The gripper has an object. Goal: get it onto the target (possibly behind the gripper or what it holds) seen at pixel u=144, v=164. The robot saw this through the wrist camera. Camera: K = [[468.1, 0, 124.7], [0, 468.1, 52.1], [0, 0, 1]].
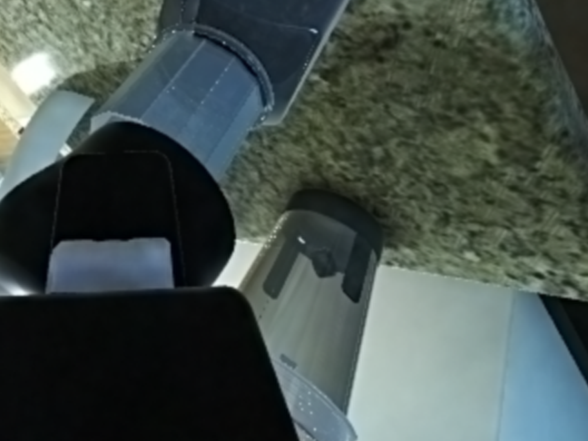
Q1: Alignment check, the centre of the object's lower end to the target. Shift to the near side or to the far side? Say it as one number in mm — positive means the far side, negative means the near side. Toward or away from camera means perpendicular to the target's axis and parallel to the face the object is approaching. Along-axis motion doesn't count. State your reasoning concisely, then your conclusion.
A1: Leading end at [152, 200], target at [144, 164]
Gap along the axis ≈ 10.6 mm
Pushed straight on, it lands at [173, 169]
Its miss has a component of 13.2 px to the near side
Scale that way ≈ 1.61 px/mm
Offset = 13.2 / 1.61 = 8.2 mm
=> 8.2
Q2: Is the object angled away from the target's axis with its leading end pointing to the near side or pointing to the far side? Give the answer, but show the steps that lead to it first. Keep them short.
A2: Leading end at [152, 200]
10 mm back along its center line: [129, 225]
If it were straight, that would be at [130, 231]
The difference has a component of 3.0 px to the near side
At about 1.37 px/mm, that's 3.0 / 1.37 = 2.2 mm
Its back end leans asin(2.2 / 10) = 13° that way, so its leading end points to the far side
=> far side
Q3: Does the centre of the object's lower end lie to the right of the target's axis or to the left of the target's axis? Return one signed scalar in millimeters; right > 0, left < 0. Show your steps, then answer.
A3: Leading end at [152, 200], target at [144, 164]
Gap along the axis ≈ 10.6 mm
Pushed straight on, it lands at [173, 169]
Its miss has a component of 26.2 px right
Scale that way ≈ 3.65 px/mm
Offset = 26.2 / 3.65 = 7.2 mm
=> 7.2
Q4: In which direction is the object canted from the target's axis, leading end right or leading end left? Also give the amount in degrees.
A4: 6° right
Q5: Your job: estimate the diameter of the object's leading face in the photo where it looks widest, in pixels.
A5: 187
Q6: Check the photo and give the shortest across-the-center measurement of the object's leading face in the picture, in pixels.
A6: 107
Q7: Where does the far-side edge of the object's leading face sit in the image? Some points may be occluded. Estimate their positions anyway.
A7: [122, 236]
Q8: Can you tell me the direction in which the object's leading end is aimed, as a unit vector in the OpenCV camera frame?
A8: [0.60, -0.39, 0.70]
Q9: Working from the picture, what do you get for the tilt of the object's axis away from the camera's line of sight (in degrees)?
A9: 54
